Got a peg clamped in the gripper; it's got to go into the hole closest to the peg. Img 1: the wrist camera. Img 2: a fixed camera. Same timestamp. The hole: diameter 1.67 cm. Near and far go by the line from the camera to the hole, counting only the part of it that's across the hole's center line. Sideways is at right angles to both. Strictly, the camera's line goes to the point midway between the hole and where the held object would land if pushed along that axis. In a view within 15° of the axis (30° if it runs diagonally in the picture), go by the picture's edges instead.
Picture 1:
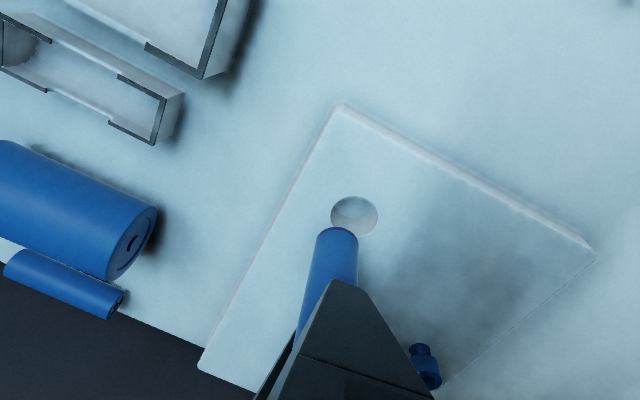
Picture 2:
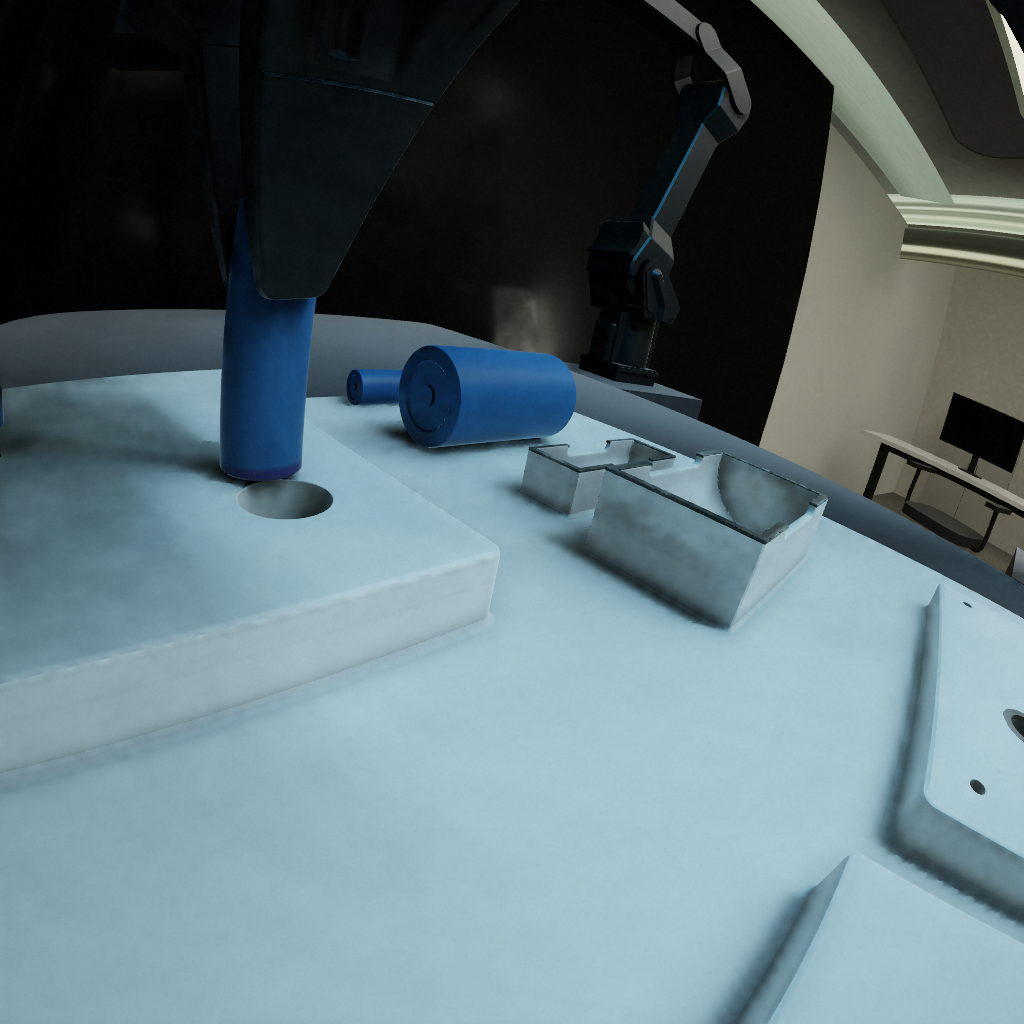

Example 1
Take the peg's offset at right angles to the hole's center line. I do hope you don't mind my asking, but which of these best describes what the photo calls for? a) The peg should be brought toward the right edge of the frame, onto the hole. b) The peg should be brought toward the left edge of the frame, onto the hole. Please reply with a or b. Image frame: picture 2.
a

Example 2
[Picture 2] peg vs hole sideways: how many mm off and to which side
4.6 mm, left

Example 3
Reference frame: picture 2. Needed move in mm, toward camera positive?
11.7 mm

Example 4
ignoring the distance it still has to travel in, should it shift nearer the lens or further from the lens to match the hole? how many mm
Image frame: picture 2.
nearer the lens, 11.7 mm

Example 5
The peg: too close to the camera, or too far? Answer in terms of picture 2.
Too far
